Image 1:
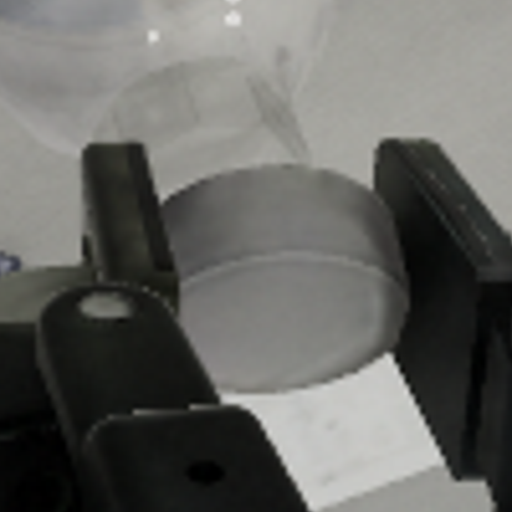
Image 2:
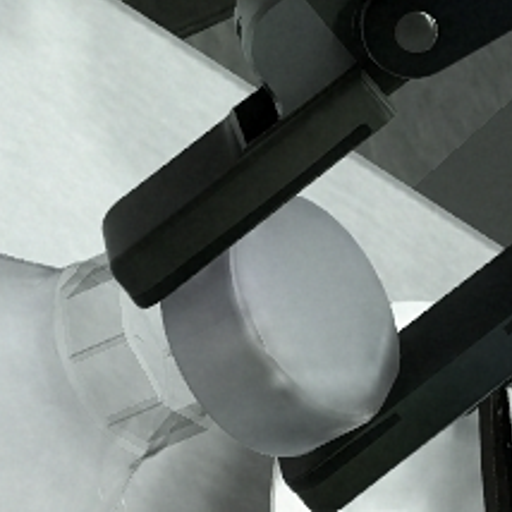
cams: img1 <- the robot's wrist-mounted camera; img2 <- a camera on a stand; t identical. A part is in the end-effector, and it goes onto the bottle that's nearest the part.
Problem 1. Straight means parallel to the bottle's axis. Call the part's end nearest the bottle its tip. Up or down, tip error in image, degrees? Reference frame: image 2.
Down 3.8°
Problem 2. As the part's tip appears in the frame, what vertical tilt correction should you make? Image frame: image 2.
Tip tilted up
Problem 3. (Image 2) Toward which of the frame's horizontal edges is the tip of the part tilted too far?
Toward the bottom edge
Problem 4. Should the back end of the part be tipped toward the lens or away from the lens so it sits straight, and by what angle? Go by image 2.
Away from the lens, 8.4°
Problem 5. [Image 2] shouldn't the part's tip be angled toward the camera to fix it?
yes
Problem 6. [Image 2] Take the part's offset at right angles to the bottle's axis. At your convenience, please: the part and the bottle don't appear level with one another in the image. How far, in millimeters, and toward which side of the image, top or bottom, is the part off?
Toward the bottom, 4.4 mm
